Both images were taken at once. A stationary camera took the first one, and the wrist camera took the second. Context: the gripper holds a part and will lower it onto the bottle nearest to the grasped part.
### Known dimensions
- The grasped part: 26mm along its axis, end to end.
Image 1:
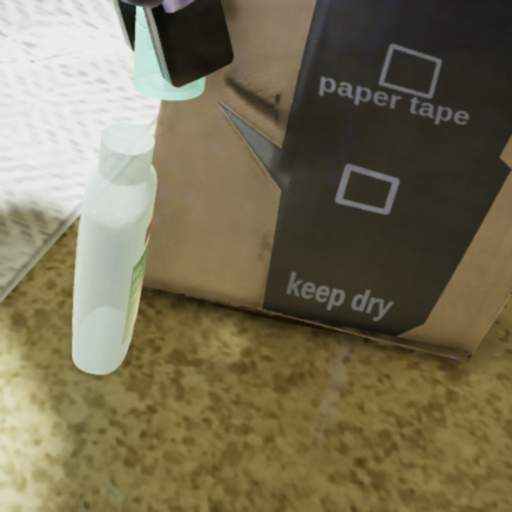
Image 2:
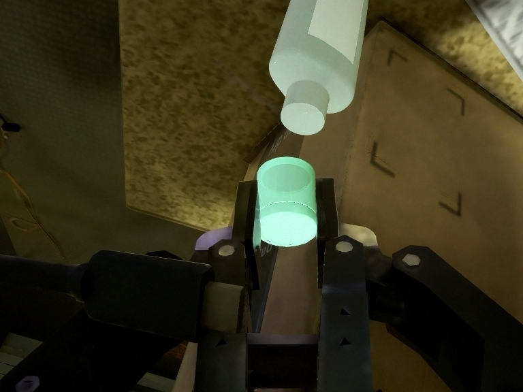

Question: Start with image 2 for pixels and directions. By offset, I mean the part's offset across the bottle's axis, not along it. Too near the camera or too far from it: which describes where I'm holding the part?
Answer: Too far from it.

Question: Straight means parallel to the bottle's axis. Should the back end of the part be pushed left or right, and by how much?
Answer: Left, 11°

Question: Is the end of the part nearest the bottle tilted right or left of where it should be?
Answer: left

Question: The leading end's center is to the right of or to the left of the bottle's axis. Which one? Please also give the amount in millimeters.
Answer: left, 0.8 mm

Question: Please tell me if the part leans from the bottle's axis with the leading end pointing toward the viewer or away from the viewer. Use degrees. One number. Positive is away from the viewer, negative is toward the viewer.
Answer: 2
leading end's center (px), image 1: (169, 86)
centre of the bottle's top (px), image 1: (128, 138)
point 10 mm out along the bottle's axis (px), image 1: (131, 113)
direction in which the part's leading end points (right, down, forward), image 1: [-0.11, 0.84, 0.54]
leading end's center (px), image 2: (286, 175)
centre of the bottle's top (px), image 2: (302, 119)
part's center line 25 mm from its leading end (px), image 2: (286, 229)
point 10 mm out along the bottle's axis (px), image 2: (297, 137)
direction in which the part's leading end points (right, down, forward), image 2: [0.02, -0.80, 0.60]
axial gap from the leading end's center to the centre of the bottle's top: 20.7 mm
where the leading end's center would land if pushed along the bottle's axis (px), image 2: (295, 137)
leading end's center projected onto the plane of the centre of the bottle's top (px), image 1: (160, 139)

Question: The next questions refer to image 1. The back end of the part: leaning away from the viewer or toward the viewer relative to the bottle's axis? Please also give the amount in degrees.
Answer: away, 11 deg

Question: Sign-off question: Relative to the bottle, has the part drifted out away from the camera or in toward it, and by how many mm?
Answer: Out away from the camera, 2.3 mm

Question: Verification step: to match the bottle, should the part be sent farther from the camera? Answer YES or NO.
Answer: NO

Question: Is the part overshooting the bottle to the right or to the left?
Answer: right

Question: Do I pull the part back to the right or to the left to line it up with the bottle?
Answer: left
